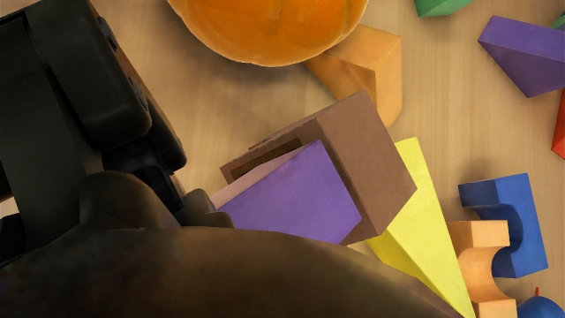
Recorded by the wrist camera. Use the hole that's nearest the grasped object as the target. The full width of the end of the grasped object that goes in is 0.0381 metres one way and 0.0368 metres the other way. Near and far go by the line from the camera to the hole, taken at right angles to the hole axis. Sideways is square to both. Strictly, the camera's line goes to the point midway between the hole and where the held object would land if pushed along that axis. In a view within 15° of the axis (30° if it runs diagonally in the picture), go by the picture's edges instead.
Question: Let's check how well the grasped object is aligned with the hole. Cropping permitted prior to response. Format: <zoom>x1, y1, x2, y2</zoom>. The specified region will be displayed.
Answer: <zoom>200, 0, 480, 280</zoom>
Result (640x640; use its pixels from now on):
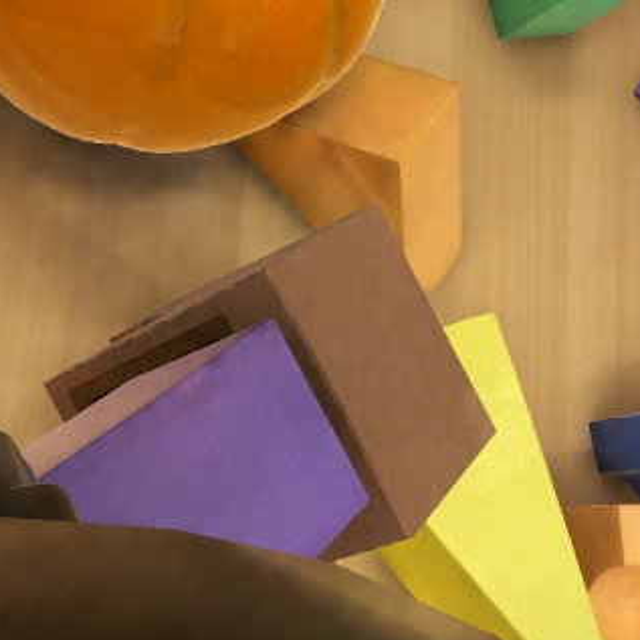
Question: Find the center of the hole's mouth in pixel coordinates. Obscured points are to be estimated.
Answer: [192, 450]
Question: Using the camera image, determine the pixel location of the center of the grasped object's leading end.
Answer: [245, 436]
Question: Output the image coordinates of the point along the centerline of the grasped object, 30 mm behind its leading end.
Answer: [151, 514]
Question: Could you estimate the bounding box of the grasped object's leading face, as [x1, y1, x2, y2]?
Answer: [130, 314, 372, 542]
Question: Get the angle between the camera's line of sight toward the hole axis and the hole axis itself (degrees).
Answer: 40°
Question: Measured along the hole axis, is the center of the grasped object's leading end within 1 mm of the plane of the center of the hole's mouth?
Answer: No
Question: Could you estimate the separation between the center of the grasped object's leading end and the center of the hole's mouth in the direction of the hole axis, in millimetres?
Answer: 14.8 mm
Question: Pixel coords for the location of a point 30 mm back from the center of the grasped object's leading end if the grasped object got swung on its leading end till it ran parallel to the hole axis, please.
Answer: [157, 507]
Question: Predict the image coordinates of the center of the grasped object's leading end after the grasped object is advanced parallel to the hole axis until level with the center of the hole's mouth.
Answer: [281, 406]
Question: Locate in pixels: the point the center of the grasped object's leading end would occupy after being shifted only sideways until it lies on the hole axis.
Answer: [153, 480]
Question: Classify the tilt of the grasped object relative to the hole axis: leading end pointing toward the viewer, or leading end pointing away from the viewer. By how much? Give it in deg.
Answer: Toward, 4°
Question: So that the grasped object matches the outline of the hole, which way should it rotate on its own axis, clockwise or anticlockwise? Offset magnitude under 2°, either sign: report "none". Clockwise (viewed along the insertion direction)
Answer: none
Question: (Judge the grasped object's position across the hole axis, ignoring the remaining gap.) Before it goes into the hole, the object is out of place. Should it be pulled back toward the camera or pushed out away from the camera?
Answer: Pushed out
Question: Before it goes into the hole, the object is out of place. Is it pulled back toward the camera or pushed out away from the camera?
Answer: Pulled back
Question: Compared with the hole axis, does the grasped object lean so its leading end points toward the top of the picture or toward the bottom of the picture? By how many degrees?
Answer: 0°
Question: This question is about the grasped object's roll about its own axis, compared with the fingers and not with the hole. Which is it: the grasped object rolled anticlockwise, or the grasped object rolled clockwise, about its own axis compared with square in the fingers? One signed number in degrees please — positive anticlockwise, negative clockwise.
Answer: 2
